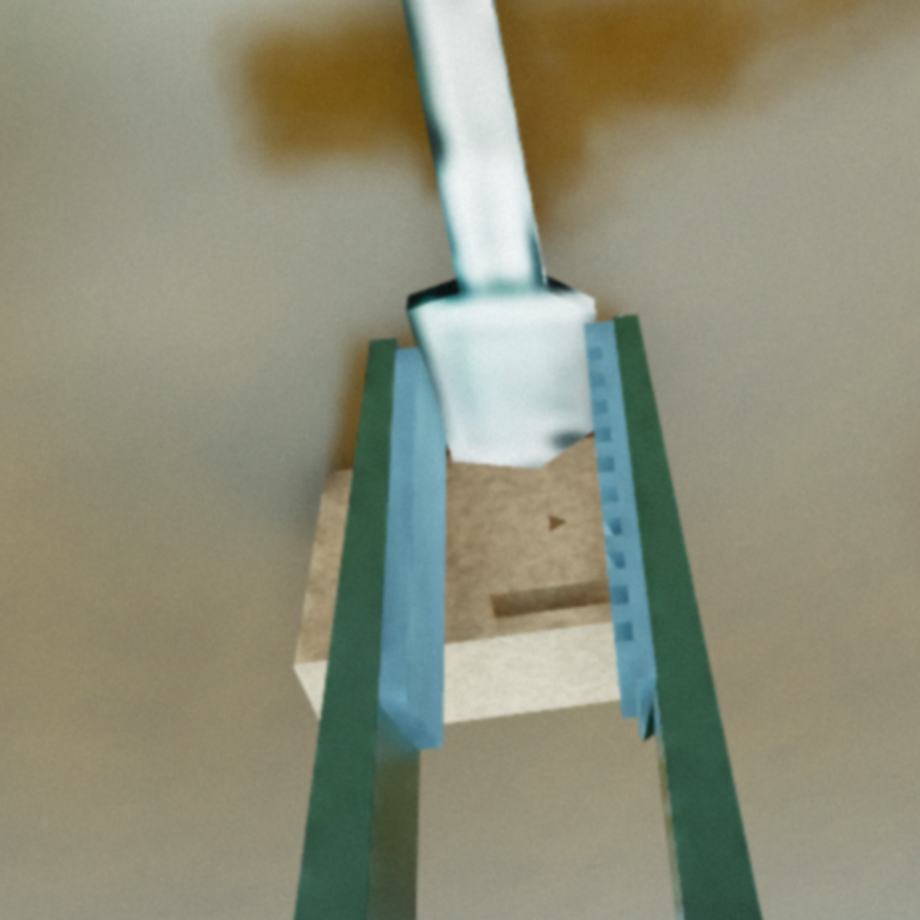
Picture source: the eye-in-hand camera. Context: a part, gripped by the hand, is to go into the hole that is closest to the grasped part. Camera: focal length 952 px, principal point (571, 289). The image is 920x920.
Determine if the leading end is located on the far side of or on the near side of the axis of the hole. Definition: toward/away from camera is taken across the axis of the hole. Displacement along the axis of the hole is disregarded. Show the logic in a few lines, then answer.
Leading end at (528, 461), hole at (561, 597)
Gap along the axis ≈ 32.6 mm
Pushed straight in, it lands at (551, 586)
Its miss has a component of 13.0 px to the far side
Scale that way ≈ 4.7 px/mm
Offset = 13.0 / 4.7 = 2.8 mm
Answer: Far side
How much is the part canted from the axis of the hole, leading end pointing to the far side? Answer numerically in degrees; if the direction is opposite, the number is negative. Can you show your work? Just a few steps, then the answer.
Leading end at (528, 461)
50 mm back along its center line: (482, 226)
If it were straight, that would be at (478, 194)
The difference has a component of 29.1 px to the near side
At about 4.1 px/mm, that's 29.1 / 4.1 = 7.1 mm
Its tail end leans asin(7.1 / 50) = 8° that way, so its leading end points to the far side
Answer: 8
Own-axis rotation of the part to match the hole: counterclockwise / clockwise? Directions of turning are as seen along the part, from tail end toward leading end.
Counterclockwise
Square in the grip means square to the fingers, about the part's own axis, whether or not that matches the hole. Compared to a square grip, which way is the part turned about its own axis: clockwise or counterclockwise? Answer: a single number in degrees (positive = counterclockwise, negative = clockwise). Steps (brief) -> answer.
Across its leading end, its midline runs from (507, 463) to (548, 460)
Square in the fingers, that would run from (507, 463) to (548, 459)
So it's rolled about 1° clockwise
Answer: -1
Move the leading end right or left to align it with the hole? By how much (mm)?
Right, 1.5 mm
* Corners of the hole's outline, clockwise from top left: (489, 595), (631, 576), (635, 599), (490, 619)
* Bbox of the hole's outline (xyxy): [489, 576, 635, 619]
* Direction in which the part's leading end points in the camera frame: [0.08, 0.71, 0.70]
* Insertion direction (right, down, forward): [0.10, 0.80, 0.60]
